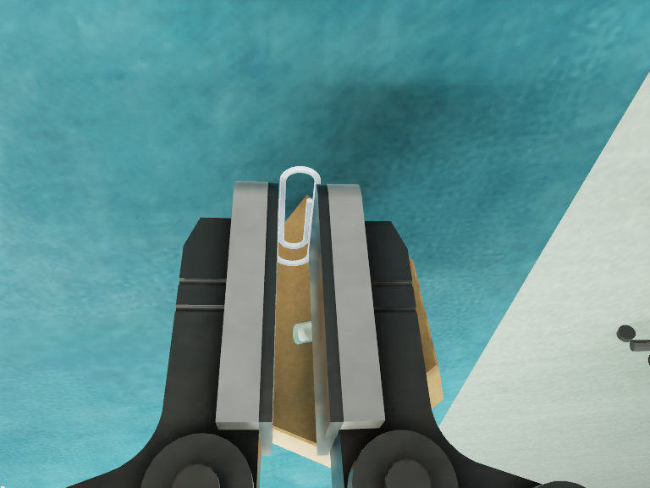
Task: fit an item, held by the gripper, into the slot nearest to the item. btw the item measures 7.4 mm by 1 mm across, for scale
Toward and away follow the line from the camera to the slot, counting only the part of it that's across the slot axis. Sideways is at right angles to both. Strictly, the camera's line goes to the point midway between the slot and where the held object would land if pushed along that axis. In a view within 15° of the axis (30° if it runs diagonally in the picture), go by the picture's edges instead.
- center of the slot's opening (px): [320, 329]
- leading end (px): [291, 264]
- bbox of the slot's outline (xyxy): [297, 317, 343, 341]
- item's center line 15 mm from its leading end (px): [294, 218]
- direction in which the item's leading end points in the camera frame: [-0.08, 0.56, 0.83]
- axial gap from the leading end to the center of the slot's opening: 24 mm
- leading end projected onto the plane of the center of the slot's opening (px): [320, 321]
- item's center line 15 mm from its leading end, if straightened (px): [268, 216]

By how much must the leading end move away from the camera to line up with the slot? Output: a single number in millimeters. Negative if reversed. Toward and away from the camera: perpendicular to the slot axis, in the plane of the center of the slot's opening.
-2

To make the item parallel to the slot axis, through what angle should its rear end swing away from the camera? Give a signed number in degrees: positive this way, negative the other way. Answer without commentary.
9

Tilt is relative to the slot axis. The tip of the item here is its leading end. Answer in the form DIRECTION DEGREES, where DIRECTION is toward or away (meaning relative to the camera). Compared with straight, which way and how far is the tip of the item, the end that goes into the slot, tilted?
away 9

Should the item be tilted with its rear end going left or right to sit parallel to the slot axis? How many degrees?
15° left

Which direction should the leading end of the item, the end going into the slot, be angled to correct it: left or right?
right

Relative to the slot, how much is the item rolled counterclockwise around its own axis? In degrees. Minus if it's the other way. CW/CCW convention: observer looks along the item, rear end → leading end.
-5
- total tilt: 18°
